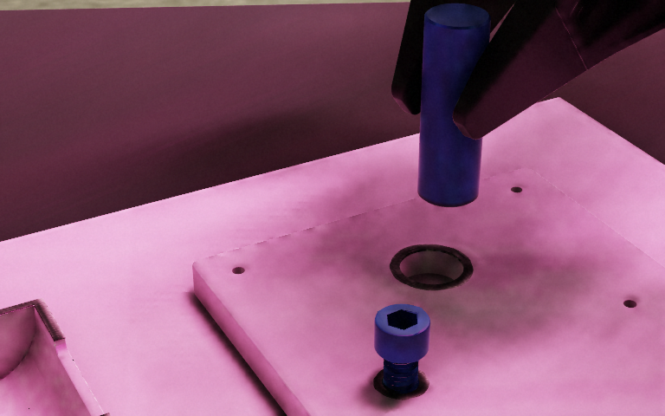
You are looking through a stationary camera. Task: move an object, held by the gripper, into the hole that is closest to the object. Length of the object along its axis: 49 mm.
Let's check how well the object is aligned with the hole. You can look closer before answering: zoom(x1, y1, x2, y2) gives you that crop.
zoom(300, 0, 650, 350)
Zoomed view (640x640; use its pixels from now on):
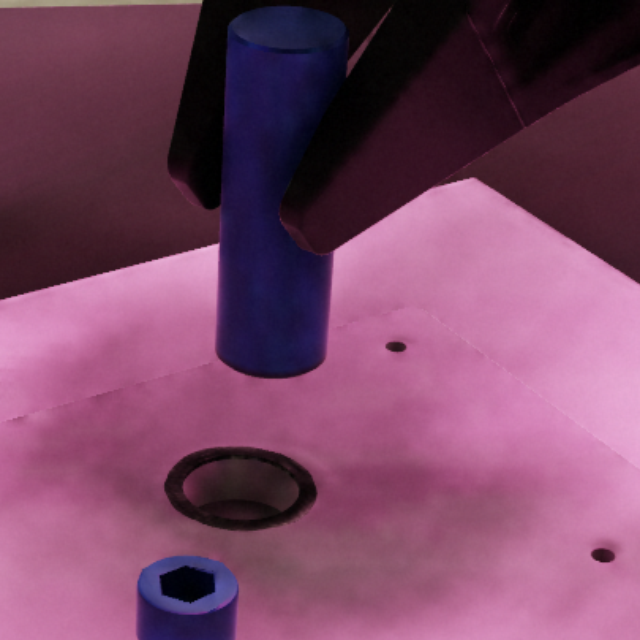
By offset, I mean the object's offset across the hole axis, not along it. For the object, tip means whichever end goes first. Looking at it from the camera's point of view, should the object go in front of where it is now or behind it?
front
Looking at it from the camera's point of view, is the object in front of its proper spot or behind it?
behind
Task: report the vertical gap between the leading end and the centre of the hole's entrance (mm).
21.1 mm
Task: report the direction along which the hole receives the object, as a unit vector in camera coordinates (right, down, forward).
[0.00, 0.86, 0.52]
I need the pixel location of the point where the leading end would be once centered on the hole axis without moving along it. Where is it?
(246,362)
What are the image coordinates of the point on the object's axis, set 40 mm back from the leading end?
(285,93)
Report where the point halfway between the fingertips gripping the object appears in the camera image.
(249,219)
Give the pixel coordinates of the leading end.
(270,352)
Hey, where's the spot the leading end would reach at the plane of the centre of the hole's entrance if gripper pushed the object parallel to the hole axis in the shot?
(264,475)
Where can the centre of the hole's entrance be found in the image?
(240,486)
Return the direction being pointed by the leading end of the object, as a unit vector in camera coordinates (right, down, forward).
[0.00, 0.86, 0.51]
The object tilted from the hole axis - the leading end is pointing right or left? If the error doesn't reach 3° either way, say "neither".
neither
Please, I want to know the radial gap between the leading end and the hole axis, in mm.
4.7 mm
